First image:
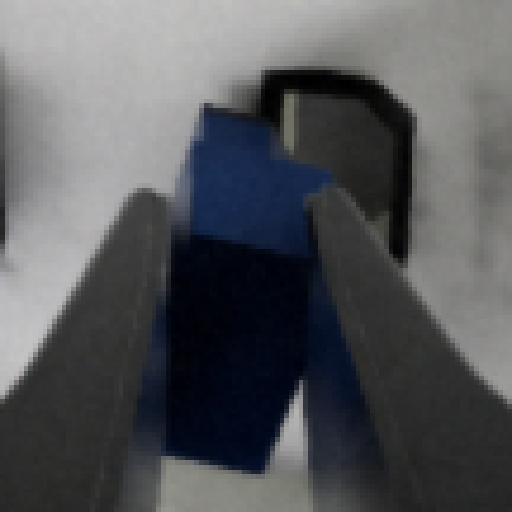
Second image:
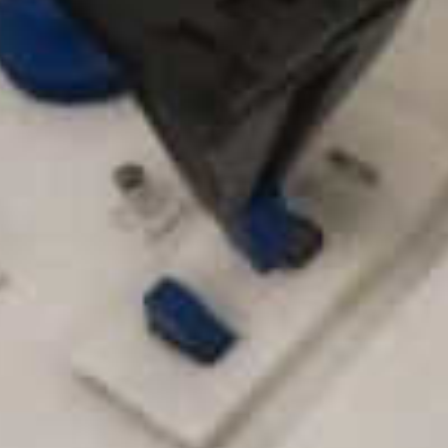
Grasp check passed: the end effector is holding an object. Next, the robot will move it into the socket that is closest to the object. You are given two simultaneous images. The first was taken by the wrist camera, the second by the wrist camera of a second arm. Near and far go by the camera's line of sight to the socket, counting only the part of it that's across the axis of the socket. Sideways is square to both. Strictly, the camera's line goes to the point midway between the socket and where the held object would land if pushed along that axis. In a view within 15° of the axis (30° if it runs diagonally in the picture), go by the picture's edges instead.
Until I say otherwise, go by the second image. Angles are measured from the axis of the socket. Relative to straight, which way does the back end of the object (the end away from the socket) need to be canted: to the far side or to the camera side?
Camera side

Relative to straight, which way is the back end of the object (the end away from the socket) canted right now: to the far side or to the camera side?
Far side

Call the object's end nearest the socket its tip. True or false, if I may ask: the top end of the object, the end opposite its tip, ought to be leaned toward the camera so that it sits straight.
True

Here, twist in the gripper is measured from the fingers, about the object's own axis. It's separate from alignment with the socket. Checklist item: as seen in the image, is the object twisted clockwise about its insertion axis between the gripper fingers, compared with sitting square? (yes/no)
Yes

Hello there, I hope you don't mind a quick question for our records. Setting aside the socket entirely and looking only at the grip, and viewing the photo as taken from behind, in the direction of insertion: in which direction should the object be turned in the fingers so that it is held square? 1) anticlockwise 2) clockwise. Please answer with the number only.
1

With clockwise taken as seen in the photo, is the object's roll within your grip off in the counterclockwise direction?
No

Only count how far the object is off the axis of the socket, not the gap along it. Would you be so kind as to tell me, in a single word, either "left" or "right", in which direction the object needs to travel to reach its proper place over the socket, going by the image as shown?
right

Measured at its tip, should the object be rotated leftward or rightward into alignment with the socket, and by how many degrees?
Rightward, 10°

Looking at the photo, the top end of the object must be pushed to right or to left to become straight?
left

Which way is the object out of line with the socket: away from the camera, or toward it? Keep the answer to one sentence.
It is out of line toward the camera.

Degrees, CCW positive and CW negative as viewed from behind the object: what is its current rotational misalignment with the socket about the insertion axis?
-15°
